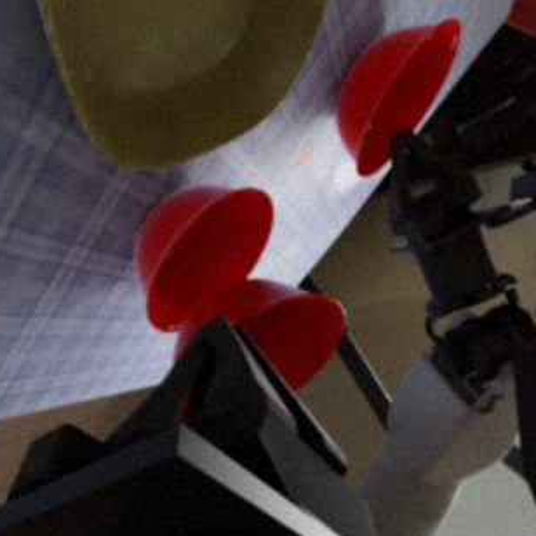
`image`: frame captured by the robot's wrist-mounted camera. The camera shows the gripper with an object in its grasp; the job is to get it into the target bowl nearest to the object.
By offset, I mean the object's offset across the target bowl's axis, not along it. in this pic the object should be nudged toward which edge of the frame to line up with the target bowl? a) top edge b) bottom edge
a
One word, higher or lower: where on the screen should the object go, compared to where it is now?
higher
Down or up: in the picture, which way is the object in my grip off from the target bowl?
down
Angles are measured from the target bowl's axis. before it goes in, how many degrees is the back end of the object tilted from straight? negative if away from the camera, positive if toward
+17°
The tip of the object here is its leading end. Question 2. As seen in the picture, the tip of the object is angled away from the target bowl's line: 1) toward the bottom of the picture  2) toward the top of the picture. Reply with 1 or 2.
2
